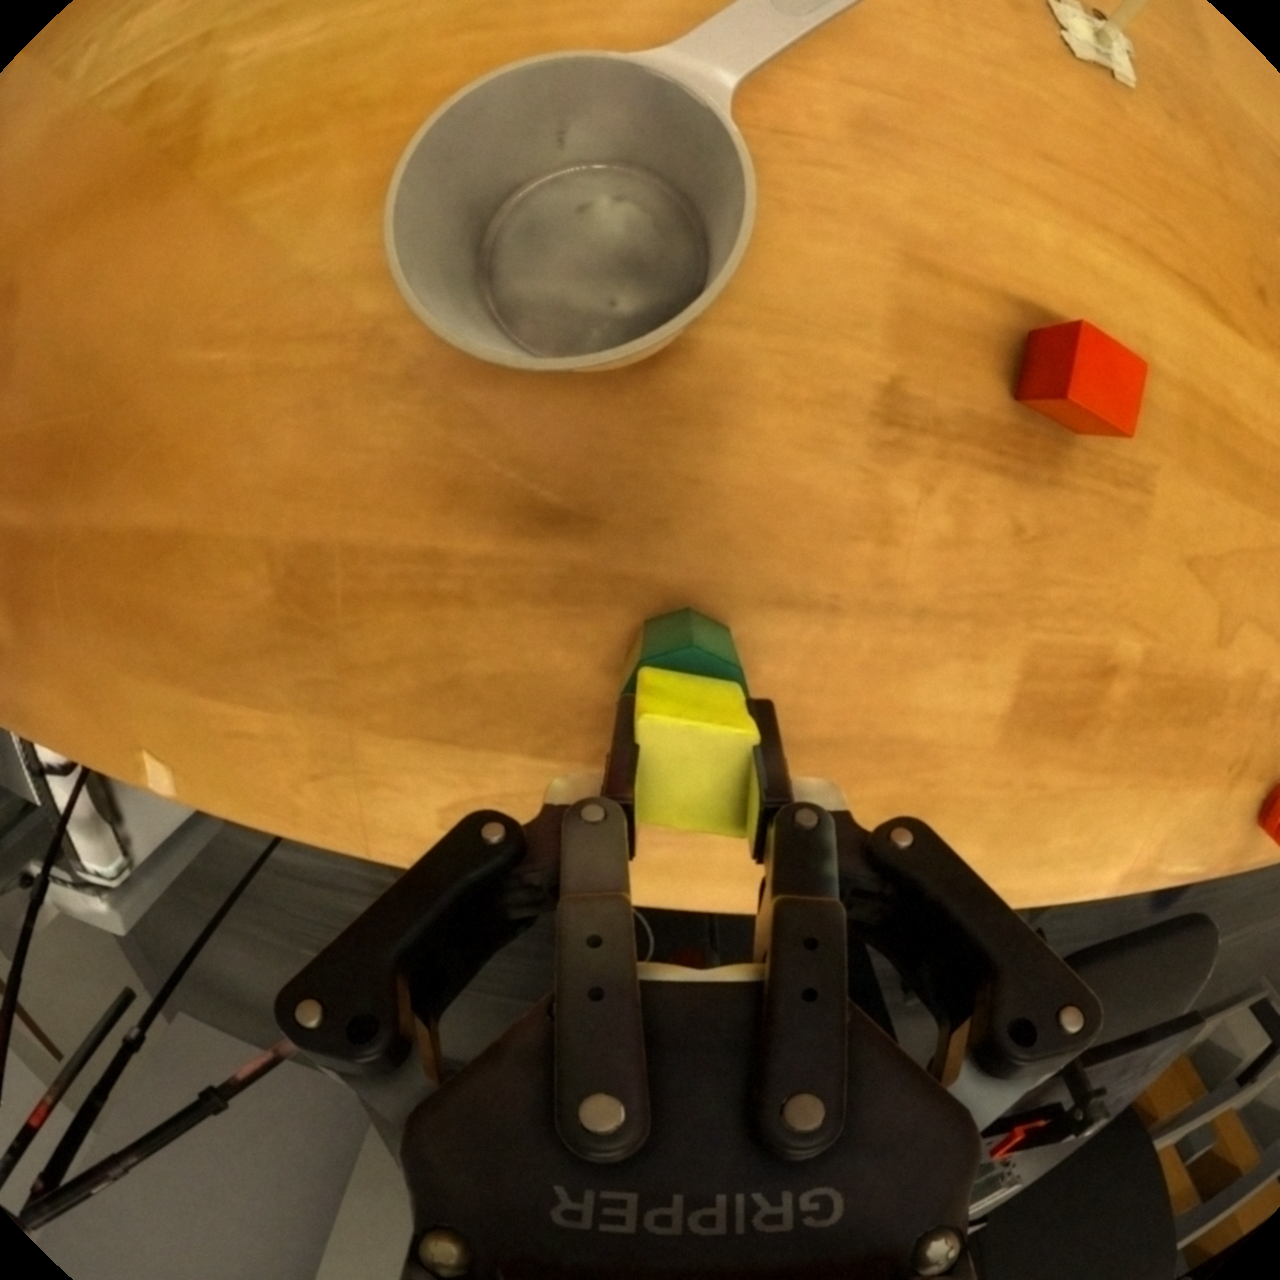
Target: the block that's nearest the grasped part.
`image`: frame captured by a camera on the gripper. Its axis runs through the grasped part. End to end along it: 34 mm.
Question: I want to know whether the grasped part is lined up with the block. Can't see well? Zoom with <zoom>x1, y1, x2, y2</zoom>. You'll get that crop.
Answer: <zoom>540, 600, 800, 860</zoom>
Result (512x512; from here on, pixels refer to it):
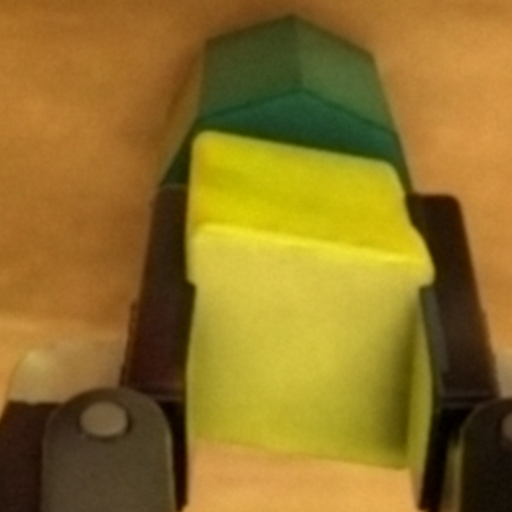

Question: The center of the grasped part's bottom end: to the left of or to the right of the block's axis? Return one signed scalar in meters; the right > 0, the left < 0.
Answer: 0.001

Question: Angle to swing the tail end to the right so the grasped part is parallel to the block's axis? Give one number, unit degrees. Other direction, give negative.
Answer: -1

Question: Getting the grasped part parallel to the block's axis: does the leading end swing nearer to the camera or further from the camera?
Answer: Nearer

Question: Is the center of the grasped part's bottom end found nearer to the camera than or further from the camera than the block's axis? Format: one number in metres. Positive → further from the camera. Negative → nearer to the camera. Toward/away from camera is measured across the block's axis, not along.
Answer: 0.002

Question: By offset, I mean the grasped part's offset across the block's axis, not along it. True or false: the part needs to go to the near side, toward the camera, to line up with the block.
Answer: True
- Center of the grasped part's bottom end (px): x=292, y=241
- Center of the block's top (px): x=287, y=219
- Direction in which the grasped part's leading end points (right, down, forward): [0.03, -0.27, 0.96]
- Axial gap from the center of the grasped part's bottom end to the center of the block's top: 0.003 m
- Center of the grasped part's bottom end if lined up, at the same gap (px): x=288, y=229
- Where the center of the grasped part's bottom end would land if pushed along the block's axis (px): x=292, y=230
